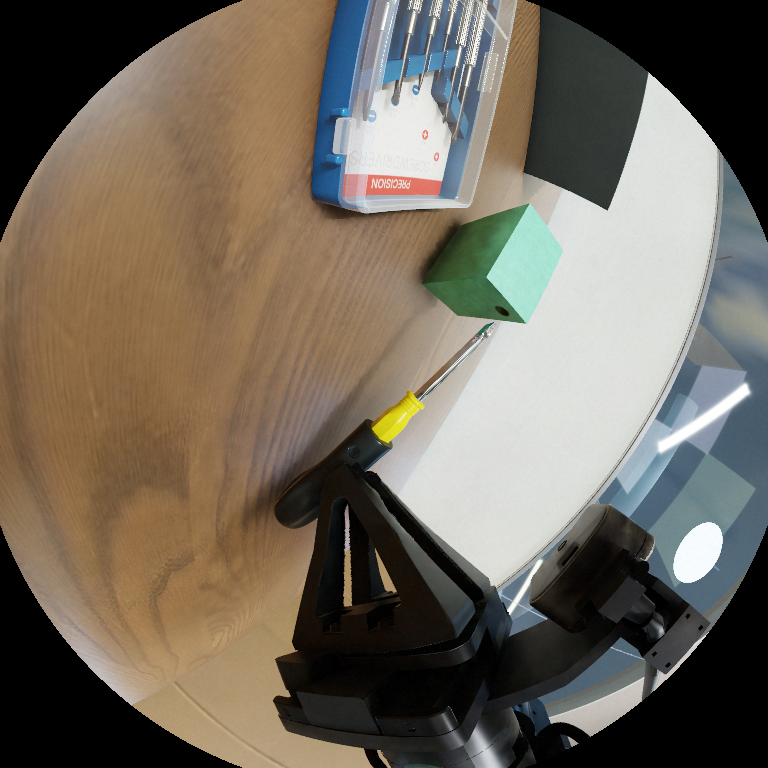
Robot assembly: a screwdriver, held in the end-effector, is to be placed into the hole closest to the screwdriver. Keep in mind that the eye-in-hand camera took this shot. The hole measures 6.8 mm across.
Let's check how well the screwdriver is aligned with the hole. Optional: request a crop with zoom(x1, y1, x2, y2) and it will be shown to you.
zoom(420, 290, 520, 390)
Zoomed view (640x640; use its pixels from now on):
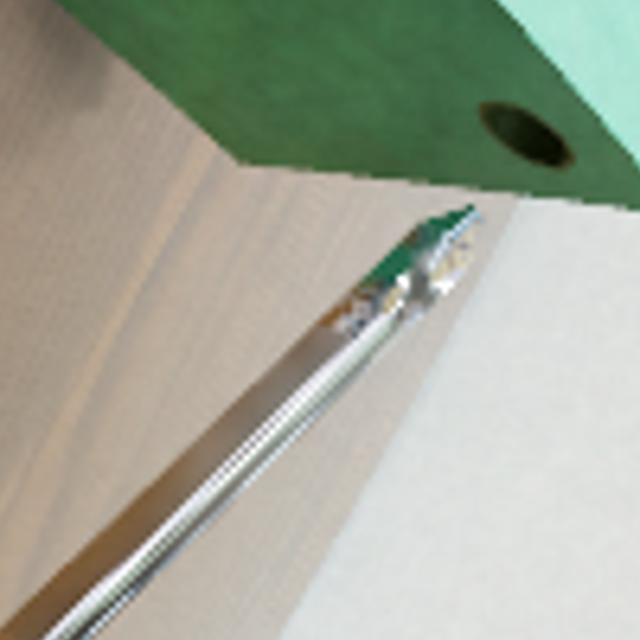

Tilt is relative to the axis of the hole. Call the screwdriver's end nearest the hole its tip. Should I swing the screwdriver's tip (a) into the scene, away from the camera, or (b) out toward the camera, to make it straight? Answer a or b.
a

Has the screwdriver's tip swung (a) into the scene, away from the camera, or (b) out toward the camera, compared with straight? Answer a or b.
b

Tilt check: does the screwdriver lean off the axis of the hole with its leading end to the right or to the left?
right

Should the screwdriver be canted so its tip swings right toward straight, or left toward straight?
Left
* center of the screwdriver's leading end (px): [478, 211]
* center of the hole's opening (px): [526, 135]
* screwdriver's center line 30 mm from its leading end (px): [169, 514]
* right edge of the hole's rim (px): [568, 162]
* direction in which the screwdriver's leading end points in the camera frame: [0.71, -0.69, -0.16]

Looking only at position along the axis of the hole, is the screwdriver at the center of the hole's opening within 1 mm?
no
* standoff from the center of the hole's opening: 7 mm
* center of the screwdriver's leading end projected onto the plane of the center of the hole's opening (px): [523, 133]
